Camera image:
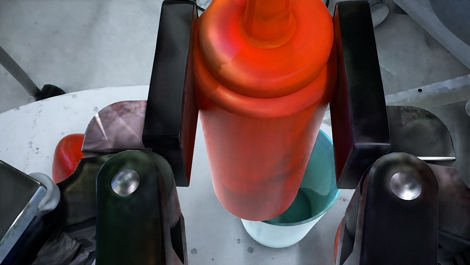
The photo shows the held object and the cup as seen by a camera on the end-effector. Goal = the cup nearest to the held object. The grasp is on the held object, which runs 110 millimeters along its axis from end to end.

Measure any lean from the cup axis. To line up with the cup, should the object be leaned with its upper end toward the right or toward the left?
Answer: Its upper end should be leaned toward the left.
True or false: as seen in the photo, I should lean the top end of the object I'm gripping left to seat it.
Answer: True
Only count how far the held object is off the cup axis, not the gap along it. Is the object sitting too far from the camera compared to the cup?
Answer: No
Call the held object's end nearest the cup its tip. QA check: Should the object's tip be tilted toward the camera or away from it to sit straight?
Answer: The tip should be tilted 4° toward the camera.
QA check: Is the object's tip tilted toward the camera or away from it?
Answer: The tip is tilted 4° away from the camera.
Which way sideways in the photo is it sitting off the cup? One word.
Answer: left
